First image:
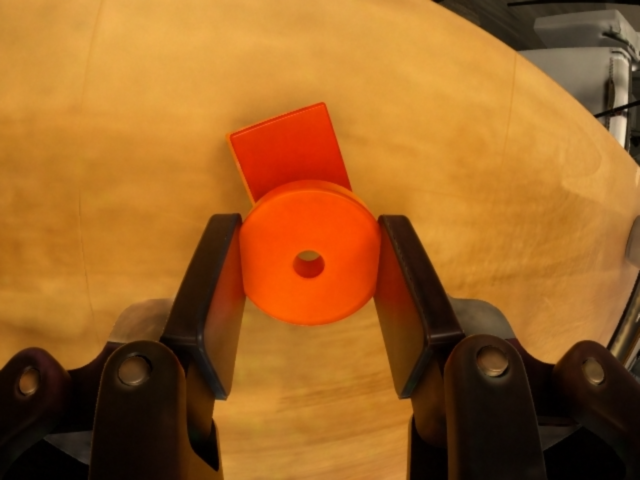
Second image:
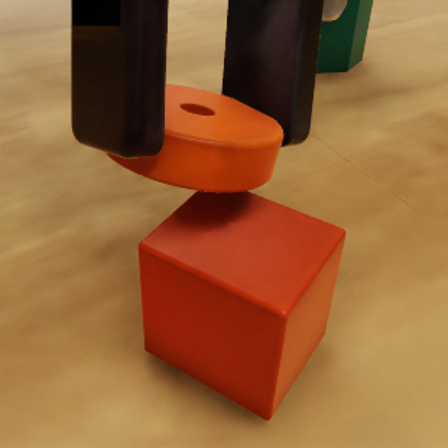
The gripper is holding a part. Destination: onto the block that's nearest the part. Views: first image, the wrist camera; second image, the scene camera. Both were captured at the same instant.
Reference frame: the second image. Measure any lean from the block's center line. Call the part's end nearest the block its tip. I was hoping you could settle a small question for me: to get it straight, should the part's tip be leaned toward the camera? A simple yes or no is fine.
No

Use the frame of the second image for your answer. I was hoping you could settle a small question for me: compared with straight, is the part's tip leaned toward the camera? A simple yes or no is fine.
Yes

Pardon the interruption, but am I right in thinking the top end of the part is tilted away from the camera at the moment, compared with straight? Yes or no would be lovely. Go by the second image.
Yes

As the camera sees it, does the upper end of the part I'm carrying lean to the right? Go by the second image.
Yes

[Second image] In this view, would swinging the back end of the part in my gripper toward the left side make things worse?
No

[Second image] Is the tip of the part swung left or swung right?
It's swung left.

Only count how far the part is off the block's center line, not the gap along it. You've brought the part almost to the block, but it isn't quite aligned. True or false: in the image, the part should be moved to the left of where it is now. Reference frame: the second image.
False

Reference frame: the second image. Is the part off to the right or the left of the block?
It's off to the left.

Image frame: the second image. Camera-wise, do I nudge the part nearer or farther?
nearer

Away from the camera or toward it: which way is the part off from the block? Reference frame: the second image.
away
